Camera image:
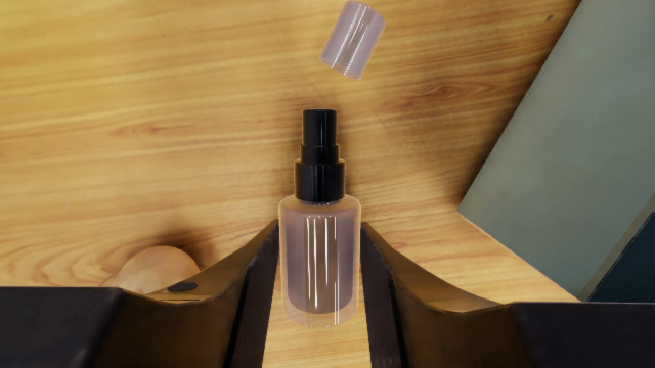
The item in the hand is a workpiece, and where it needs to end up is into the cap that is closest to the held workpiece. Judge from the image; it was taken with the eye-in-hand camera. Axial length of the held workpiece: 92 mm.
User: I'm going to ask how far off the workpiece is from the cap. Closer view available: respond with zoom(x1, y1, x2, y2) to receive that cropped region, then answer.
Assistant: zoom(220, 10, 430, 220)
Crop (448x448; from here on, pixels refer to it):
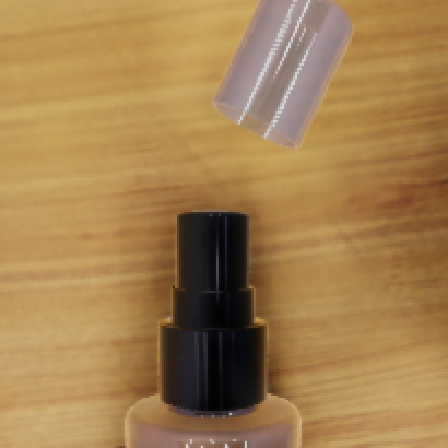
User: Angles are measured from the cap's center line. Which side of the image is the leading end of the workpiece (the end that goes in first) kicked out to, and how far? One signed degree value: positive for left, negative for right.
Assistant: 26°
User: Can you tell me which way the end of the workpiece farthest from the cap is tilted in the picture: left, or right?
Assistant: Right
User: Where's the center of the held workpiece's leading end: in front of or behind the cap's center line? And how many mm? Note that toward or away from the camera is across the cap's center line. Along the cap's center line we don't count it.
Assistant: Unclear from this view: probably between 11.0 mm in front and 1.0 mm behind. A closer look or another angle would help.
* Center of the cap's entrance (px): (255, 126)
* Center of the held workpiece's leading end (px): (212, 212)
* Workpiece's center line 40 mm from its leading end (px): (213, 408)
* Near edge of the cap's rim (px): (258, 119)
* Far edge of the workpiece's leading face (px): (212, 212)
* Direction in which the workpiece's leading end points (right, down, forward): [0.00, -0.98, -0.22]
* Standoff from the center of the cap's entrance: 18.7 mm
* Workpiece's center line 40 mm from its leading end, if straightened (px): (128, 389)
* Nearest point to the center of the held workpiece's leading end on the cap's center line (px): (214, 213)
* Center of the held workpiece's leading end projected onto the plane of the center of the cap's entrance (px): (255, 122)
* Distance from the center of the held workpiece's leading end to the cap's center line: 4.6 mm
